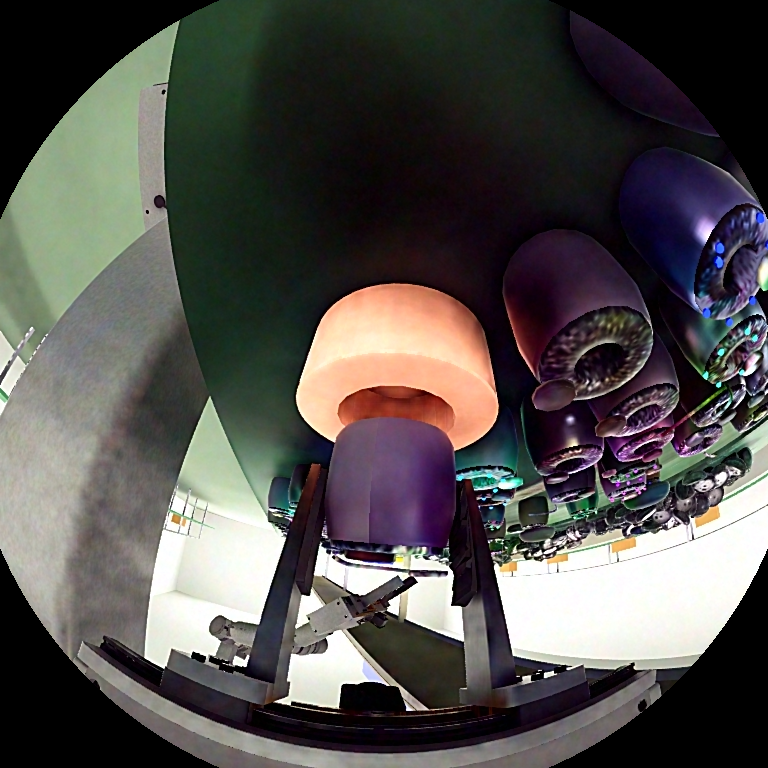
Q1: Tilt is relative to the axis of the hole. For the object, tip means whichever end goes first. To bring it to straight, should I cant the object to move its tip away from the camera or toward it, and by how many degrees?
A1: Tip away from the camera, 3°

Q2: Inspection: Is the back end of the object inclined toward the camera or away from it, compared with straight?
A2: The back end is inclined 3° away from the camera.

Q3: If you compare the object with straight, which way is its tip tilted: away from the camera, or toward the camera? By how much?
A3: Toward the camera, 3 degrees
